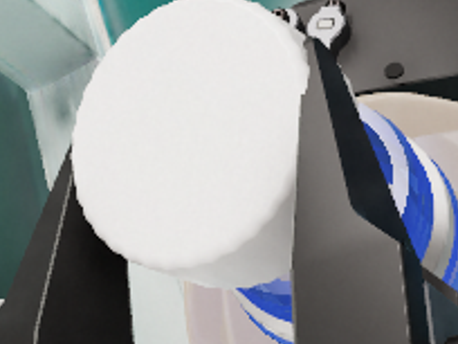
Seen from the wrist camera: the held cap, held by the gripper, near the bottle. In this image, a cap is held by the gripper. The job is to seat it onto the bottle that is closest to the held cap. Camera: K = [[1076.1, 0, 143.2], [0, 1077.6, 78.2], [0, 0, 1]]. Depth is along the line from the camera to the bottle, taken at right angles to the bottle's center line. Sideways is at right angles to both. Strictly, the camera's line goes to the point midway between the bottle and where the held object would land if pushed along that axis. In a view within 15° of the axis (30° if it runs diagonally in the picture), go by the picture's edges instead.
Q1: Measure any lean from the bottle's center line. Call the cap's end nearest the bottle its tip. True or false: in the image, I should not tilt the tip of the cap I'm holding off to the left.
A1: False

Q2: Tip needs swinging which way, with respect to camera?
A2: Toward the camera.

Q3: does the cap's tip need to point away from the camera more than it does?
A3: no

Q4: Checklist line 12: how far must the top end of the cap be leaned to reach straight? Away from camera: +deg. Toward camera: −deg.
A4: 3°

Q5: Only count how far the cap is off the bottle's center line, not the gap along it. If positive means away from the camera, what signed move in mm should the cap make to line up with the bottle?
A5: -6.8 mm

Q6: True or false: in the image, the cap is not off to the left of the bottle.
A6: False

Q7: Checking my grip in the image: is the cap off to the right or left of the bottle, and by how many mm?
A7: Left, 3.0 mm
